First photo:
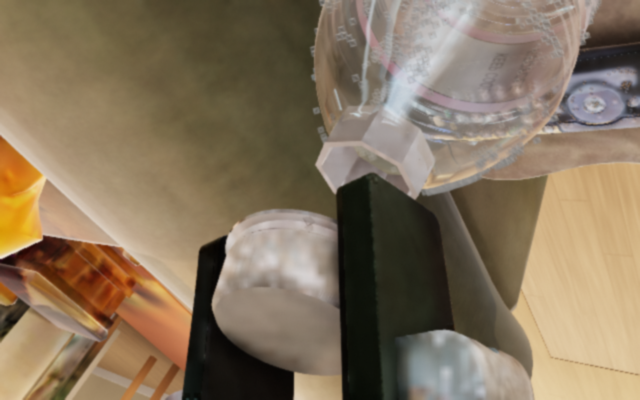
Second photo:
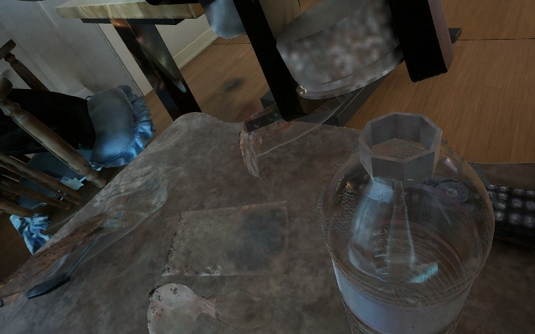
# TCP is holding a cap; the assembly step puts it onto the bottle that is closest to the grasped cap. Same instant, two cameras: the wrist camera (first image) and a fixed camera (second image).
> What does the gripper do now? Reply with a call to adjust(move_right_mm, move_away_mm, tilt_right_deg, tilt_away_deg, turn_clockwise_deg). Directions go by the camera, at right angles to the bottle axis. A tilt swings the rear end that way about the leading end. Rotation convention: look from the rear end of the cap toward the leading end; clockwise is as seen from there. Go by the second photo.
adjust(11.3, 6.8, 14, -5, 0)
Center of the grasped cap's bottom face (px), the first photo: [308, 265]
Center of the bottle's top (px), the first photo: [365, 179]
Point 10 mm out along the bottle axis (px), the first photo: [345, 213]
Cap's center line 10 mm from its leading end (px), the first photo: [293, 313]
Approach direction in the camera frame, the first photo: [0.45, -0.74, 0.50]
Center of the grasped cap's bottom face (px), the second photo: [351, 64]
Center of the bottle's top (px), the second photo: [398, 135]
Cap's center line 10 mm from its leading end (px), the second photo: [336, 26]
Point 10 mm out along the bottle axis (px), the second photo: [398, 109]
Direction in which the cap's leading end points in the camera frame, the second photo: [0.48, 0.72, 0.51]
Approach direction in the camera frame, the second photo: [0.28, 0.69, 0.67]
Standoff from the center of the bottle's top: 31 mm
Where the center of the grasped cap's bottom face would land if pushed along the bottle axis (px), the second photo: [361, 152]
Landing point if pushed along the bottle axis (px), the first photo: [378, 145]

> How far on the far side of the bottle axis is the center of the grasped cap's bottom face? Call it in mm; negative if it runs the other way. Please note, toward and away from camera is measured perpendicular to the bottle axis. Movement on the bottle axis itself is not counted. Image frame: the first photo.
-13

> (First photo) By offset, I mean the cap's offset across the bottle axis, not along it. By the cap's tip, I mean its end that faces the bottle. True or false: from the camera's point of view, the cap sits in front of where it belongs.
True

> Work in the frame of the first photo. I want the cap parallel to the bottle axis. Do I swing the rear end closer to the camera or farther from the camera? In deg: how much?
10.6 deg farther

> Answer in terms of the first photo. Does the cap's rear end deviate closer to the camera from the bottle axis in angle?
Yes
